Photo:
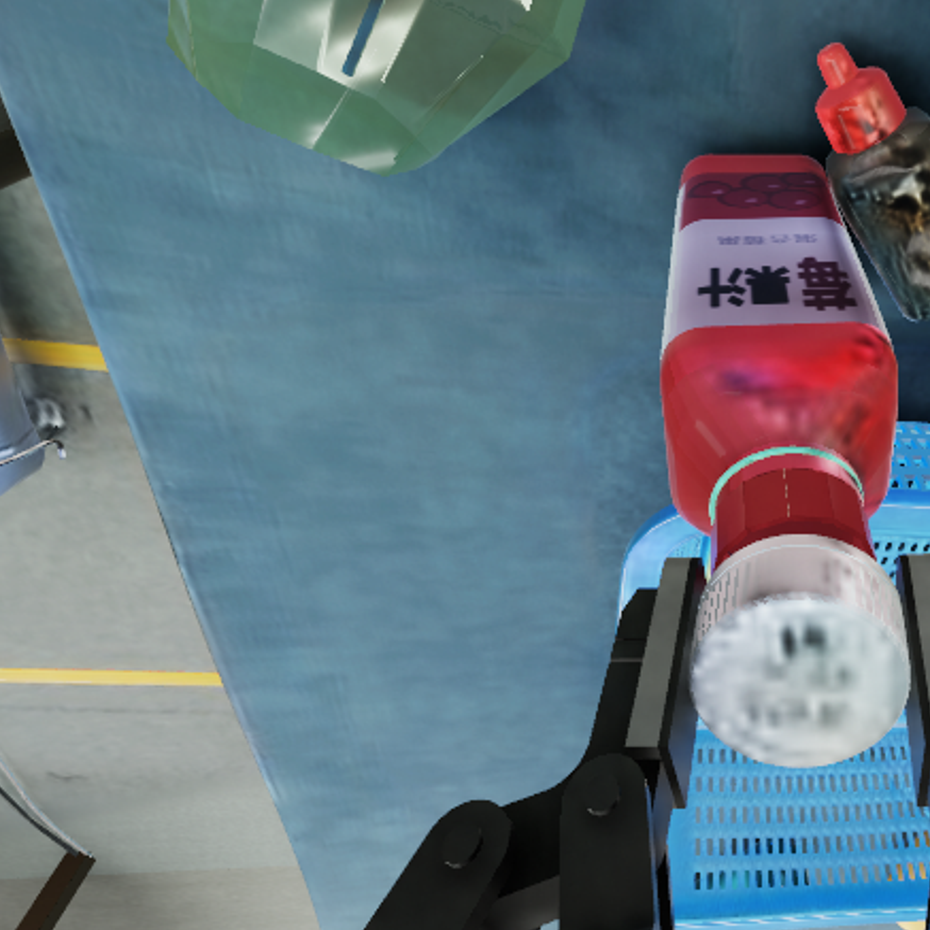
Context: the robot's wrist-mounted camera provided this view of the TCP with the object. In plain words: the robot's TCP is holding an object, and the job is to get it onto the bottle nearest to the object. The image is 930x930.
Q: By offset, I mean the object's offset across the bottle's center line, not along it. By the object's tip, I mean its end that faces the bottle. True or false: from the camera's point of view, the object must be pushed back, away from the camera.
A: False

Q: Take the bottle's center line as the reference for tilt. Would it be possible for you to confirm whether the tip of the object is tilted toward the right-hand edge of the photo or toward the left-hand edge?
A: It is tilted toward the right-hand edge.

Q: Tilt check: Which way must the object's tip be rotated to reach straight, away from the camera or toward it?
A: The tip must be rotated 14° toward the camera.
